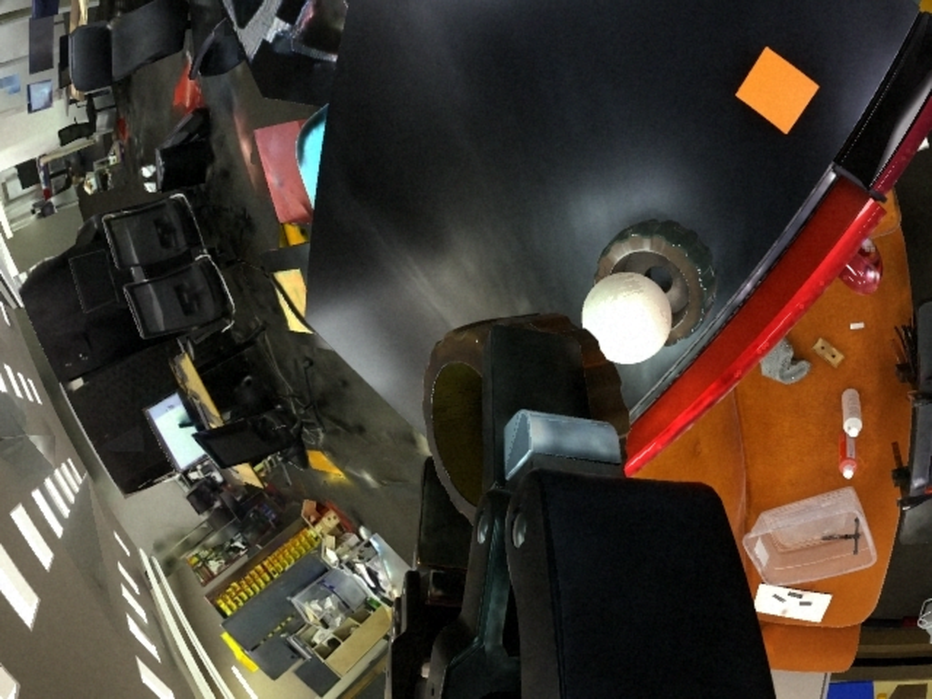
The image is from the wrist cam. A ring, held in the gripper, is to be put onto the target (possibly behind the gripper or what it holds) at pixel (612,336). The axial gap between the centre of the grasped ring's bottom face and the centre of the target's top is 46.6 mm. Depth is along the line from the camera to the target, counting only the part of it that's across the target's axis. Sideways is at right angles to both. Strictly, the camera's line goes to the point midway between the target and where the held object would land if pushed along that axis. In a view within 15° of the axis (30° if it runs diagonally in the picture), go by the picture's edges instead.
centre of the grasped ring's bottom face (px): [554, 412]
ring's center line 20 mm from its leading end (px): [501, 427]
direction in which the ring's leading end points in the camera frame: [0.86, -0.13, 0.50]
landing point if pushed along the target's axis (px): [607, 347]
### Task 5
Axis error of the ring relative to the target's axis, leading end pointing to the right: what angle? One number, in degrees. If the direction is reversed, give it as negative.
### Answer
26
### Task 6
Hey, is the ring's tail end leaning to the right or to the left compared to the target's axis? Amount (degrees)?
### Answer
26 degrees left
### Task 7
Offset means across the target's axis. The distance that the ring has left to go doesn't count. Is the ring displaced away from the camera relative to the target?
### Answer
Yes
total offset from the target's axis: 5.0 mm
